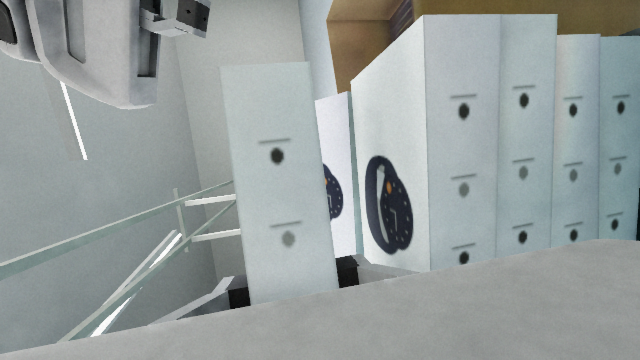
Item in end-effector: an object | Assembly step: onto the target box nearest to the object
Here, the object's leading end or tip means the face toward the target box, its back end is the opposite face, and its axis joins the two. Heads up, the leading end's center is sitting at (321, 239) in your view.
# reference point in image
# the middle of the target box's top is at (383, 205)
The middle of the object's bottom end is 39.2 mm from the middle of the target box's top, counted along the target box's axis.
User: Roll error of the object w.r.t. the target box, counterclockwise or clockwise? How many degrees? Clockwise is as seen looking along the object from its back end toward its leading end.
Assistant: counterclockwise, 8°
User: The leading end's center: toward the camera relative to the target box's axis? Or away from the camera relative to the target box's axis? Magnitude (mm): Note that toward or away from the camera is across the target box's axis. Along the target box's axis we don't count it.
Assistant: away, 5.3 mm
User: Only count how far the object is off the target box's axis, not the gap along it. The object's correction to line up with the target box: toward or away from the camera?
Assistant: Toward
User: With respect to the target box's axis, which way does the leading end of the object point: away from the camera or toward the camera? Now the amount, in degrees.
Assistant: toward, 1°
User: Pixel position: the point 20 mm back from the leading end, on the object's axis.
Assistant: (286, 245)
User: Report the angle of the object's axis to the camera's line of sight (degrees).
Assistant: 84°
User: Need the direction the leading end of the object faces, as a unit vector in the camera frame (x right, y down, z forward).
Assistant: [0.98, -0.13, 0.14]
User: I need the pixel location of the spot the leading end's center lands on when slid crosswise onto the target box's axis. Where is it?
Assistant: (318, 215)
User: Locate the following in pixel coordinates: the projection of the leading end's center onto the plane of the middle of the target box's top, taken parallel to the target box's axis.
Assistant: (385, 227)
